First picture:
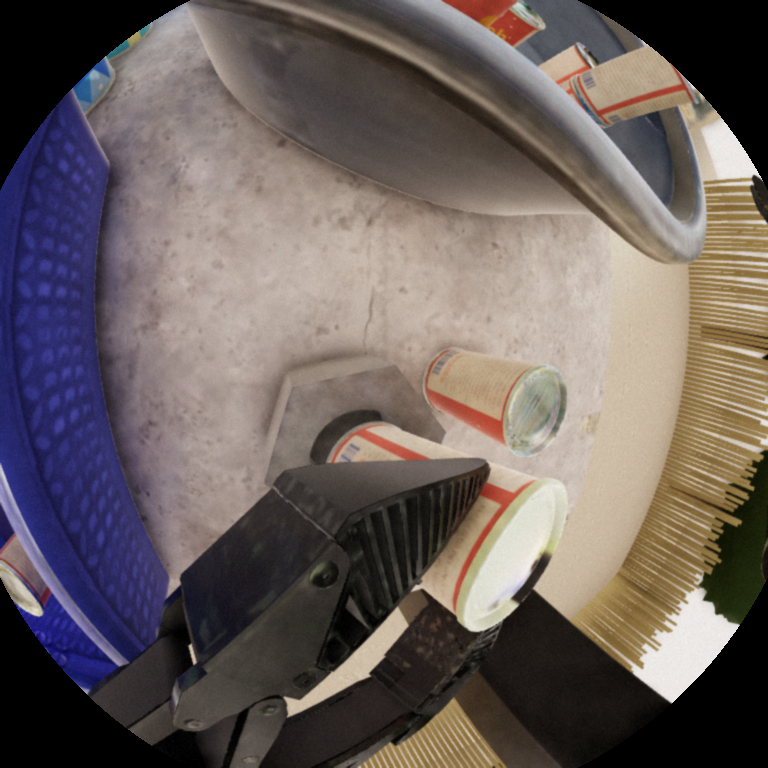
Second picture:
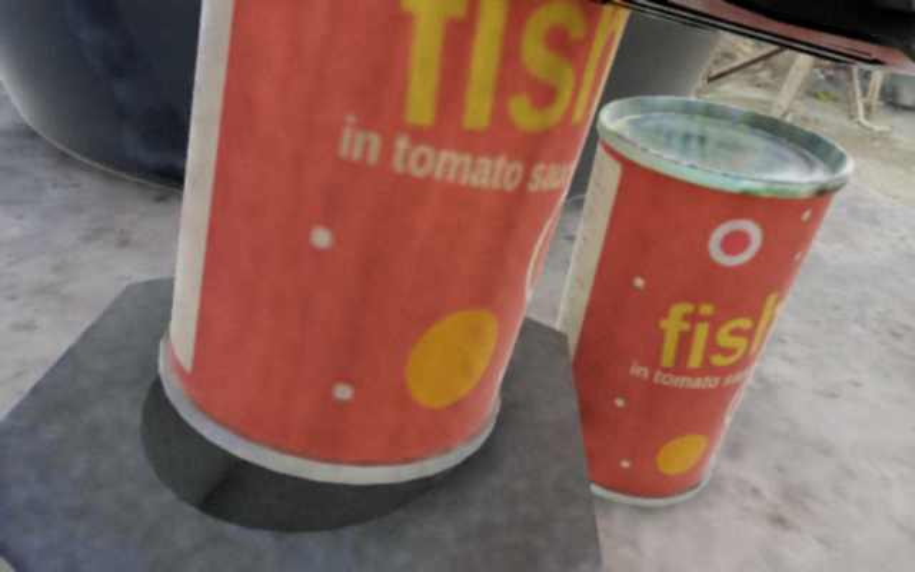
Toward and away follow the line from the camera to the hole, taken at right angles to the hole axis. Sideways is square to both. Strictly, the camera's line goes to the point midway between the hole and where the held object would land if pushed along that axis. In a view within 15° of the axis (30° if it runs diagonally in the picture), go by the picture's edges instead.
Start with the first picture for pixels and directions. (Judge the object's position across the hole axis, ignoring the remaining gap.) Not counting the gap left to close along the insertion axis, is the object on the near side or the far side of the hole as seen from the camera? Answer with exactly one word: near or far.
far
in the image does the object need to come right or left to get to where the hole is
left
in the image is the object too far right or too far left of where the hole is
too far right
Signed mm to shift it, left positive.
0.9 mm
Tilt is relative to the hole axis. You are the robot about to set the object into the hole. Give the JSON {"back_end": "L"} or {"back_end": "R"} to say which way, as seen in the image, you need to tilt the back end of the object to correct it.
{"back_end": "L"}
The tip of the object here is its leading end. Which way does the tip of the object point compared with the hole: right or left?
Left
